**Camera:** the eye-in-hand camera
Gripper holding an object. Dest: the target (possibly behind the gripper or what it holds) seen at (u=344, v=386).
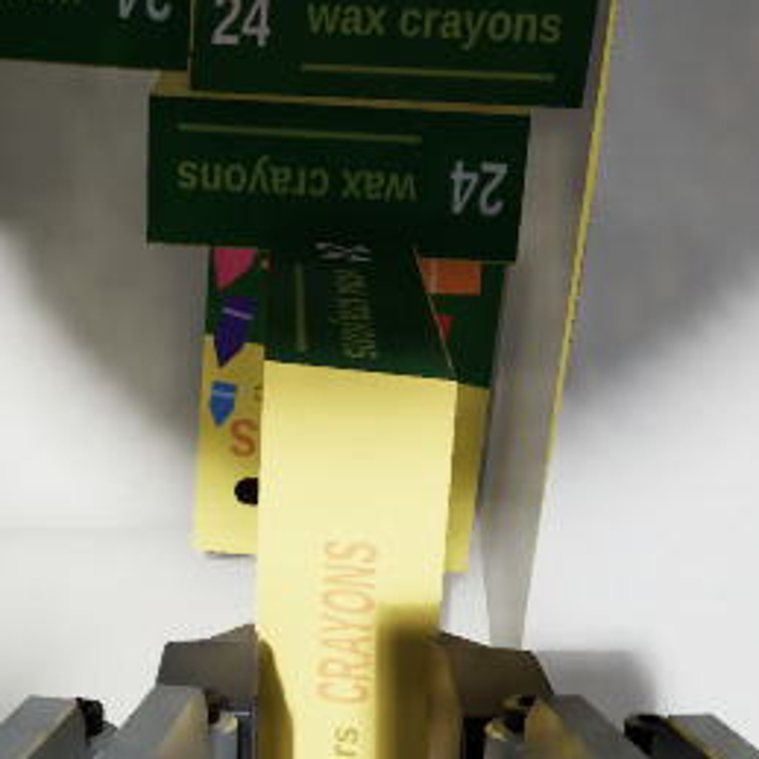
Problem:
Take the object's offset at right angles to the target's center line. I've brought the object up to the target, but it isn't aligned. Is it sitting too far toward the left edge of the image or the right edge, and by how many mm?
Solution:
The left edge, 2.9 mm
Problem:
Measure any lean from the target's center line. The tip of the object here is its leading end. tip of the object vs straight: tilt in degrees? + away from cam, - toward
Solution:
+3°
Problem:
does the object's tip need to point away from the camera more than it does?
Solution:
no
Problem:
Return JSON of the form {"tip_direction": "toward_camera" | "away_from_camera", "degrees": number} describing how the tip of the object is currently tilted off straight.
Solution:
{"tip_direction": "away_from_camera", "degrees": 3}
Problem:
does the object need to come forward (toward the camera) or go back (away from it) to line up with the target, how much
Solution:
back, 12.1 mm
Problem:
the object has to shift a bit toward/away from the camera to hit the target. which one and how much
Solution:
away, 12.1 mm
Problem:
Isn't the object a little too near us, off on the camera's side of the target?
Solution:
Yes
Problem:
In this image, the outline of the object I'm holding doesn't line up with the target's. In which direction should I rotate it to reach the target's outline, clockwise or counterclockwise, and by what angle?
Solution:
Clockwise, 2°.
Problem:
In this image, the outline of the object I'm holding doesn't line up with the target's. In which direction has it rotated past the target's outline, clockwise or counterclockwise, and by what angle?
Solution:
Counterclockwise, 2°.
